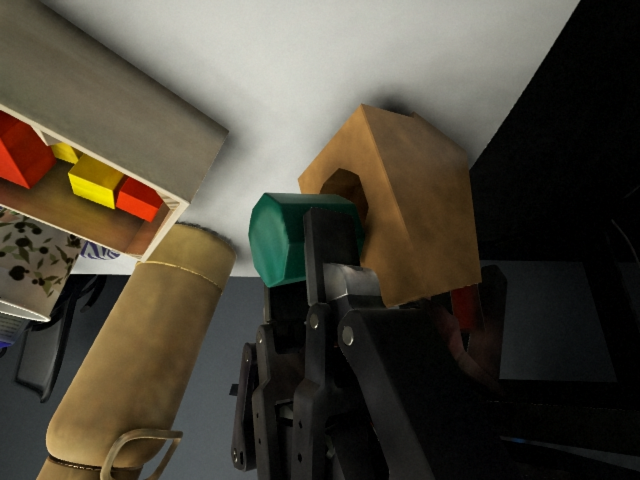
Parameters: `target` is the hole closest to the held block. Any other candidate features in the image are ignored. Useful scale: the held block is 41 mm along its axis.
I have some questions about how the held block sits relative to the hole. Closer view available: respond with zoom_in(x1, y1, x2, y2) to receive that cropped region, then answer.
zoom_in(220, 150, 450, 380)
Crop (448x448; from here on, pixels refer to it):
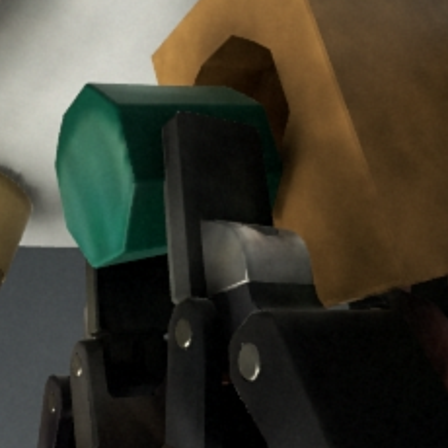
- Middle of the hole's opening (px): (232, 114)
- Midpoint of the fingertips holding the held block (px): (164, 157)
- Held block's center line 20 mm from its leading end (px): (165, 170)
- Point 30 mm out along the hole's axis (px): (133, 113)
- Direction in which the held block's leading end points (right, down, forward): [0.82, -0.06, 0.57]
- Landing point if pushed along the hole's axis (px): (240, 165)
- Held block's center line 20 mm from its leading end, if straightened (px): (165, 169)
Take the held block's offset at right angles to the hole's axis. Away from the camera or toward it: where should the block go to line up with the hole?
Away from it
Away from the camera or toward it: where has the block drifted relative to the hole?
Toward it
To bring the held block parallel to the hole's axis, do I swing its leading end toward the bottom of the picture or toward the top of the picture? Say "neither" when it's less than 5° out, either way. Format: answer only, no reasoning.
neither
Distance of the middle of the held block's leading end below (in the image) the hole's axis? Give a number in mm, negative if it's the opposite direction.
14
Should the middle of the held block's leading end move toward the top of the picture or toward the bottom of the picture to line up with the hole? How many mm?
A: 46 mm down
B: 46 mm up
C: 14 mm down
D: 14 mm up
D
